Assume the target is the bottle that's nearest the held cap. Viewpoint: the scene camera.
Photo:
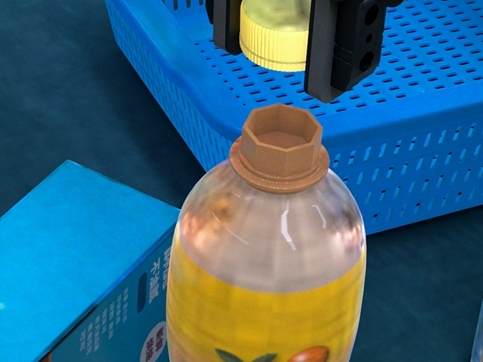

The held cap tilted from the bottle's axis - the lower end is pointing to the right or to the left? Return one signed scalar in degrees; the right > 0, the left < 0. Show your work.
Lower end at (290, 41)
10 mm back along its center line: (290, 14)
If it were straight, that would be at (292, 13)
The difference has a component of 2.4 px to the left
At about 3.37 px/mm, that's 2.4 / 3.37 = 0.7 mm
Its back end leans asin(0.7 / 10) = 4° that way, so its lower end points to the right
So: 4
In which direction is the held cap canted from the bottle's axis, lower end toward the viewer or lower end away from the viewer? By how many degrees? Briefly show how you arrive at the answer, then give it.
If it were straight, the held cap would be seen about 56° from end-on
It's seen about 54° from end-on
Its back end leans 56 - 54 = 2° toward the viewer, so its lower end points away from the viewer
So: Away, 2 degrees
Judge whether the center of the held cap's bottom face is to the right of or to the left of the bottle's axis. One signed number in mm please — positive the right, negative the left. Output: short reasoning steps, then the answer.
Lower end at (290, 41), bottle at (282, 126)
Gap along the axis ≈ 31.9 mm
Pushed straight on, it lands at (282, 126)
Its miss has a component of 0.8 px to the left
Scale that way ≈ 3.21 px/mm
Offset = 0.8 / 3.21 = 0.2 mm
So: -0.2
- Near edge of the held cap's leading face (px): (287, 72)
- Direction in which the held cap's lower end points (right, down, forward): [0.01, 0.76, 0.65]
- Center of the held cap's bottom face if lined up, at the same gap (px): (290, 42)
